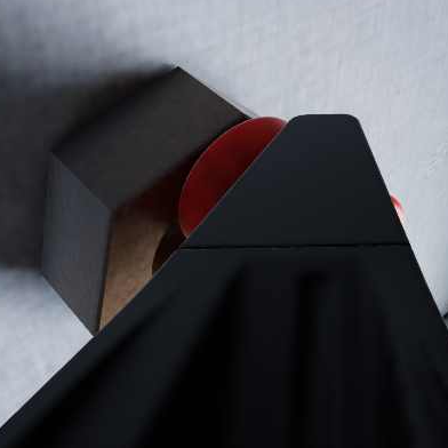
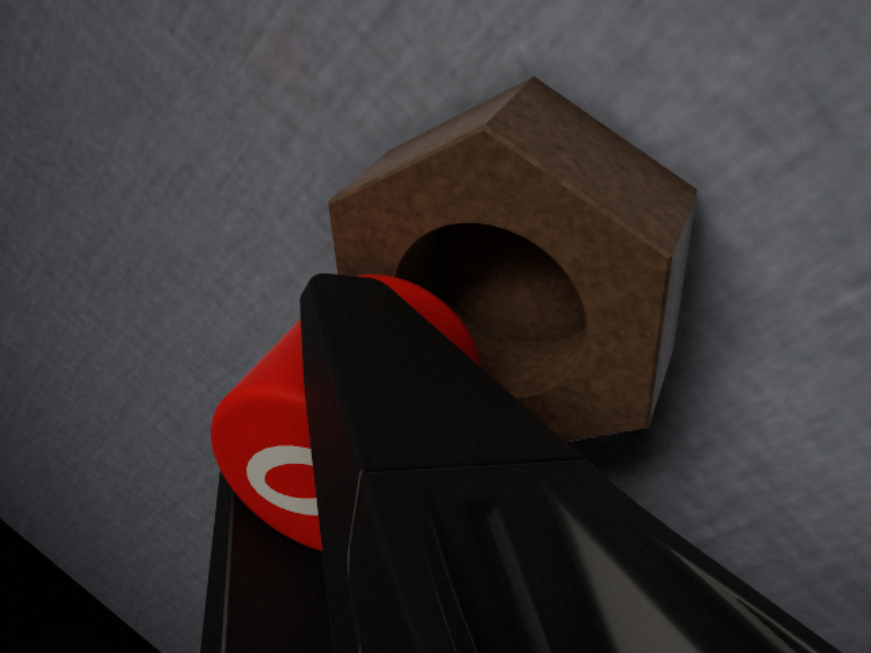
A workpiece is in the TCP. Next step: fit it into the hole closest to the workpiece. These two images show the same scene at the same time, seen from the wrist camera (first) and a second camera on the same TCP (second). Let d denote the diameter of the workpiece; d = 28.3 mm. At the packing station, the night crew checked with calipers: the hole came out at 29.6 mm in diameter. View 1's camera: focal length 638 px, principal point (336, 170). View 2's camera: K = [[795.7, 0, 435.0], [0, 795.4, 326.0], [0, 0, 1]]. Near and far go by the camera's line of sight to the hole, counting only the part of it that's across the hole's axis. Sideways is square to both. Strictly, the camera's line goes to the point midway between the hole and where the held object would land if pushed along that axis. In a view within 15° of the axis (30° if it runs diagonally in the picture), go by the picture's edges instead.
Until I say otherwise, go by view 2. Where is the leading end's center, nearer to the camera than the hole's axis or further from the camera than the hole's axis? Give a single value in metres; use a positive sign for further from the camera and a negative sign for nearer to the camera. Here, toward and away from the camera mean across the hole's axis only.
0.0139
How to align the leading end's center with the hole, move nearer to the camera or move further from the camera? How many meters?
0.0139 m nearer
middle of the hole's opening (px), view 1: (216, 239)
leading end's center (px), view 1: (239, 180)
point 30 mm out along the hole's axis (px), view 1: (321, 334)
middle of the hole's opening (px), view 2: (486, 315)
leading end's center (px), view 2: (398, 351)
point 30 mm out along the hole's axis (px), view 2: (395, 451)
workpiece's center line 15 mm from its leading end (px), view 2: (352, 411)
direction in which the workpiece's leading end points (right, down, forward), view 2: [0.39, -0.54, 0.75]
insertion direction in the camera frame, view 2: [0.40, -0.54, 0.74]
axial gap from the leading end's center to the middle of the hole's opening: 0.0025 m
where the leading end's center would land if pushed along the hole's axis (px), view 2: (405, 342)
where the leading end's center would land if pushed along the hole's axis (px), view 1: (231, 174)
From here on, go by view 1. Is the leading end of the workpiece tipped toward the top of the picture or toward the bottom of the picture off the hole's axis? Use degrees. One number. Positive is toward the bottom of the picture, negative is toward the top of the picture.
-0.5
